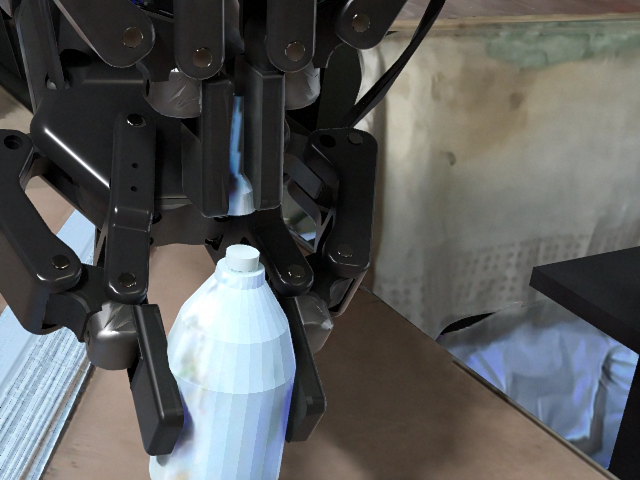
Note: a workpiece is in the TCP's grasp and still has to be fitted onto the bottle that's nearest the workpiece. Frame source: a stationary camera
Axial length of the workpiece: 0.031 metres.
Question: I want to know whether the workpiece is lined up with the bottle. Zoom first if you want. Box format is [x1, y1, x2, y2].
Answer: [130, 30, 390, 290]
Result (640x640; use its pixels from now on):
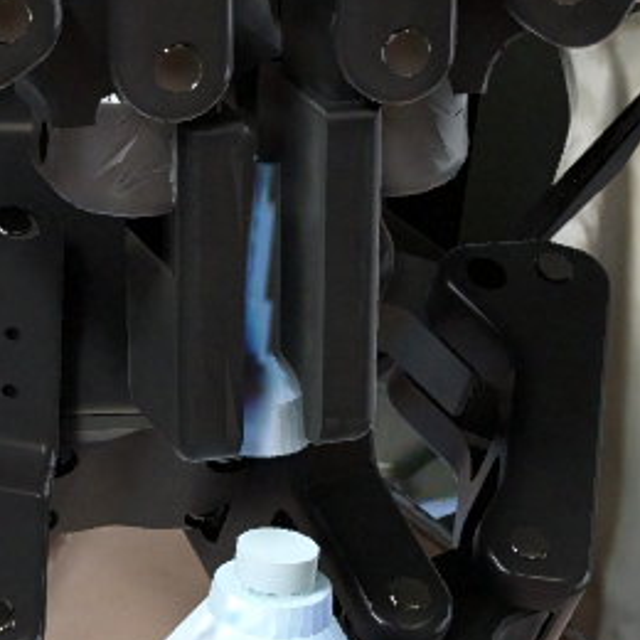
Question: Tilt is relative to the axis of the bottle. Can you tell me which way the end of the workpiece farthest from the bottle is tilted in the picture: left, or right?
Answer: Left
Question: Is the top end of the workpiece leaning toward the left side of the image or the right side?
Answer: Left side
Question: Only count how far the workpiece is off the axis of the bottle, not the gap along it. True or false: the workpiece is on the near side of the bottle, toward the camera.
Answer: False
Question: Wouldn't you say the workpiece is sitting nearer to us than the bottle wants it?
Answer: No
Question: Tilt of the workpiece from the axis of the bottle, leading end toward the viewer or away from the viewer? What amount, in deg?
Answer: toward, 2°
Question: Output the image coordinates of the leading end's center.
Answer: (253, 434)
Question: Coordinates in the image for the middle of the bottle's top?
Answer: (278, 545)
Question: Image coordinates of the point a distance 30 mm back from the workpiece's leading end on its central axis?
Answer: (269, 173)
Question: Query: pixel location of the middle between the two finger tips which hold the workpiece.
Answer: (249, 417)
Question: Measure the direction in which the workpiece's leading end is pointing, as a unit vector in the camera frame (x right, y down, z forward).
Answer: [-0.08, 0.92, 0.38]
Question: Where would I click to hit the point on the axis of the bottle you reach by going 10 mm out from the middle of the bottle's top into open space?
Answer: (289, 462)
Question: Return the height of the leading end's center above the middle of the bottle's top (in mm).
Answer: 9.6 mm
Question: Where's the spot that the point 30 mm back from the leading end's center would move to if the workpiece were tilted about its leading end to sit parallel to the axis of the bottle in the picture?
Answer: (285, 177)
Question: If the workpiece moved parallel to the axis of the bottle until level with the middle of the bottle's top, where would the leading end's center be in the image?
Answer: (243, 512)
